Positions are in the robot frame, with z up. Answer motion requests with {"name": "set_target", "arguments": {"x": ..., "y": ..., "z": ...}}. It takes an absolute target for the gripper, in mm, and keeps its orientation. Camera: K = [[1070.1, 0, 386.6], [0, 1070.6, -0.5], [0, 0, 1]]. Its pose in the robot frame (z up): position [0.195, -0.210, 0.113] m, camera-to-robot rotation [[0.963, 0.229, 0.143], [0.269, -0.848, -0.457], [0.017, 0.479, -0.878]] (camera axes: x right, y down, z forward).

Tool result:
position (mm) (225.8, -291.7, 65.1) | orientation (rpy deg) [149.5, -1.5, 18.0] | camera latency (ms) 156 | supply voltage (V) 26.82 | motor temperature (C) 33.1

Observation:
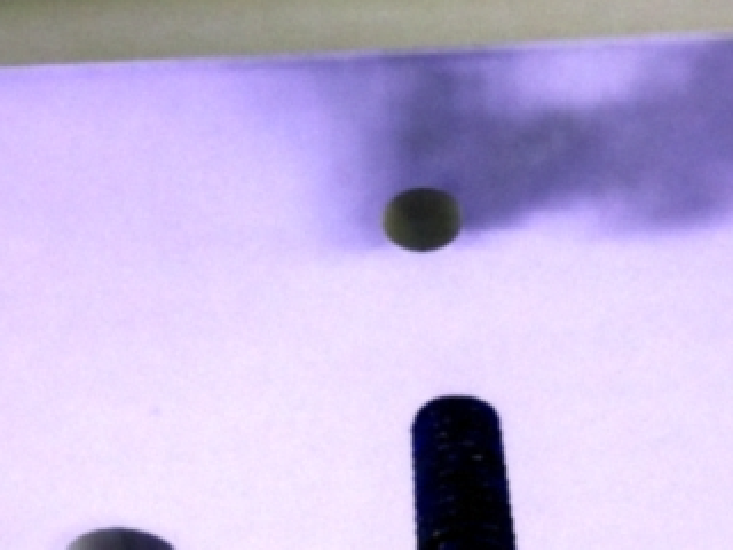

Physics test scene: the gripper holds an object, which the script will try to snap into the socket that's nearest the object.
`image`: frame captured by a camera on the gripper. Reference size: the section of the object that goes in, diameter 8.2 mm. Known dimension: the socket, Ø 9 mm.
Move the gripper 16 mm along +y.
{"name": "set_target", "arguments": {"x": 225.8, "y": -275.7, "z": 65.1}}
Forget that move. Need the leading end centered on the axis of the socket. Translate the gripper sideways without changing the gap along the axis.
{"name": "set_target", "arguments": {"x": 223.2, "y": -289.6, "z": 65.1}}
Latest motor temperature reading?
33.1 C
